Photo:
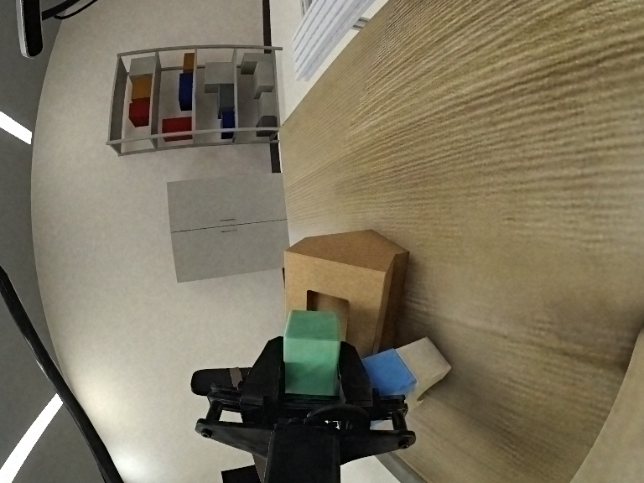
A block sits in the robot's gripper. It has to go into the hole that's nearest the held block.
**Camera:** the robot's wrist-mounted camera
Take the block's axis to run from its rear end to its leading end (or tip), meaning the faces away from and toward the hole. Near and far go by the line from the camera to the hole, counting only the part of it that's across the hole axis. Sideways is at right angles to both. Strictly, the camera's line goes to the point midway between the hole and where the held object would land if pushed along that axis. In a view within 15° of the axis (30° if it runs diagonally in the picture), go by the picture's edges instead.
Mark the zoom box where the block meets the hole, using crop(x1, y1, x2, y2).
crop(250, 250, 430, 430)
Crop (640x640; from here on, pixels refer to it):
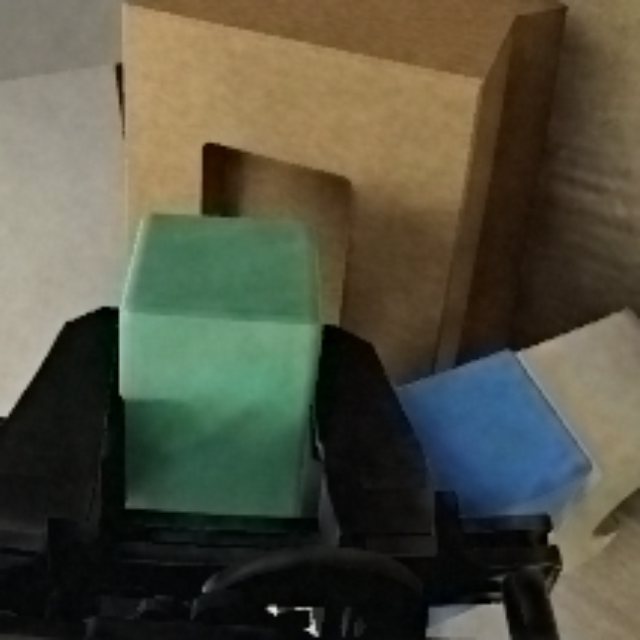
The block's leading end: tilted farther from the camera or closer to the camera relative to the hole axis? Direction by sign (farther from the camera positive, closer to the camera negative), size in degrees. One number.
+14
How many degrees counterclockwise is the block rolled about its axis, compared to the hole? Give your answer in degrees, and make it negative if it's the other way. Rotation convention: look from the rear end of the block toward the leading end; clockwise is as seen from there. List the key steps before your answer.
Across its leading end, its midline runs from [140, 345] to [303, 356]
Matched to the hole, that would run from [140, 345] to [303, 356]
So it's rolled about 0°
So: 0
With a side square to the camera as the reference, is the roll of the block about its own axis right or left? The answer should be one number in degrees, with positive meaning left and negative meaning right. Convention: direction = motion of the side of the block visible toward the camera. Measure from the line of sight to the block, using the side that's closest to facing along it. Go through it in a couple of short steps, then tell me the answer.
Across its leading end, its midline runs from [140, 345] to [303, 356]
Square to the camera, that would run from [140, 344] to [303, 357]
So it's rolled about 1° left
So: +1
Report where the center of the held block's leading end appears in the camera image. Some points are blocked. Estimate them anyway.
[221, 351]
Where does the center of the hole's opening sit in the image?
[268, 286]
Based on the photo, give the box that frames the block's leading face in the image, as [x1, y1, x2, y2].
[140, 207, 318, 469]
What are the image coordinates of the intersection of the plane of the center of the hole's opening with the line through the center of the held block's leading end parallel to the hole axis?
[268, 286]
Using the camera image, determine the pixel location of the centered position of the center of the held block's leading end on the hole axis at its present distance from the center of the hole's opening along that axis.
[221, 352]
